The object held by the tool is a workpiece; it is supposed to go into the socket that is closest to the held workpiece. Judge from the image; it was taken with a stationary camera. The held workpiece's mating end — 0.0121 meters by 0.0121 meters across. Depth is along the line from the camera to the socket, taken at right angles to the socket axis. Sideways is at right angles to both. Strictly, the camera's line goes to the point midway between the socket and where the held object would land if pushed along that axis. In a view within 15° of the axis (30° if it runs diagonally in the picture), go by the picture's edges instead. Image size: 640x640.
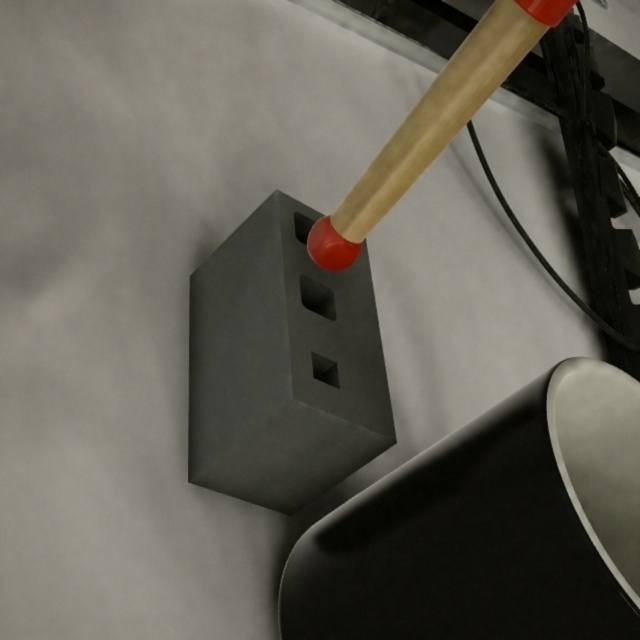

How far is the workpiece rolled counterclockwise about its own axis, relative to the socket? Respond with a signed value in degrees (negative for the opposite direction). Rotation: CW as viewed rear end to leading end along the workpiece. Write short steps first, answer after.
Across its leading end, its midline runs from (304, 251) to (338, 266)
Matched to the socket, that would run from (304, 251) to (338, 265)
So it's rolled about 1° clockwise
=> -1
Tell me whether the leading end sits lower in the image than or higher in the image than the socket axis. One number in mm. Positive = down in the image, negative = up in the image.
-7.5
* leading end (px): (321, 258)
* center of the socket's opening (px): (317, 297)
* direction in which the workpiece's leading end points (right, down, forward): [-0.55, 0.64, 0.53]
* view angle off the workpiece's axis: 61°
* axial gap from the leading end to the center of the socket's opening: 10.0 mm
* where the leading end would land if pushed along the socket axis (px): (299, 278)
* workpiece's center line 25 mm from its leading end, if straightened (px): (381, 204)
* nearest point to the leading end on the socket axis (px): (340, 278)
